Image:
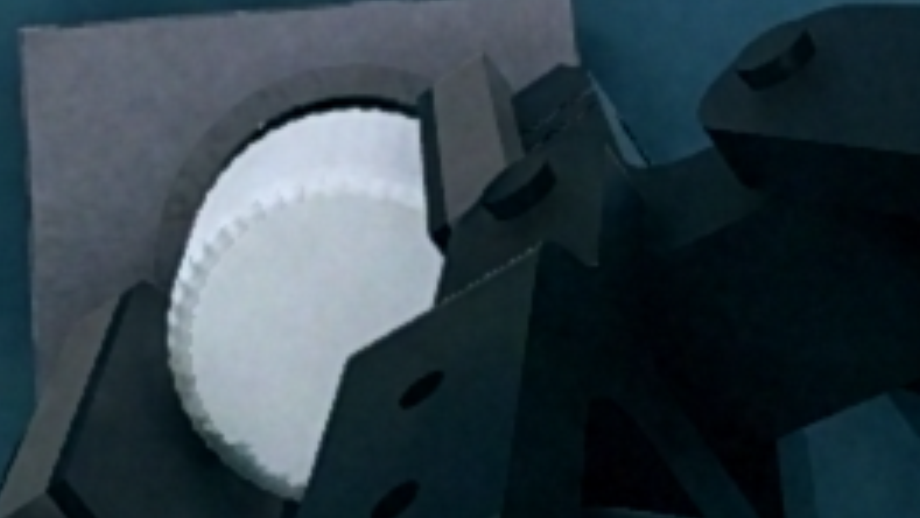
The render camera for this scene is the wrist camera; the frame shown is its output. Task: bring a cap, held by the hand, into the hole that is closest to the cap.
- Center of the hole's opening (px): (354, 261)
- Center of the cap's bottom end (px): (356, 269)
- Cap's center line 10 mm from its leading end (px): (352, 312)
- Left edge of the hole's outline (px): (185, 263)
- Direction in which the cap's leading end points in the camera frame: [-0.07, -0.15, 0.99]

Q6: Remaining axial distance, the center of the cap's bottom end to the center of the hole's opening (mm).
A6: Can't tell exactly when looking along the axis: probably 2 to 21 mm. A look from the side would settle it.
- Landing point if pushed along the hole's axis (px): (356, 265)

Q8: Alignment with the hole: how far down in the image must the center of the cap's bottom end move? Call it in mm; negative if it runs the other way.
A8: -0.4

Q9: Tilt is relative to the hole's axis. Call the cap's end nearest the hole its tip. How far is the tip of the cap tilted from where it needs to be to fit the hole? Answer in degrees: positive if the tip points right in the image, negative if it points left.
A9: +2°

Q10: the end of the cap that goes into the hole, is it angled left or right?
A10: right

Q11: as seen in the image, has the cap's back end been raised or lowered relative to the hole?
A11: it's been lowered.

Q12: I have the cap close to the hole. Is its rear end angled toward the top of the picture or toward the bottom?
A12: Bottom

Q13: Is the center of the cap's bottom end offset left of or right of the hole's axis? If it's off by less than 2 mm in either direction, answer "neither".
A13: neither
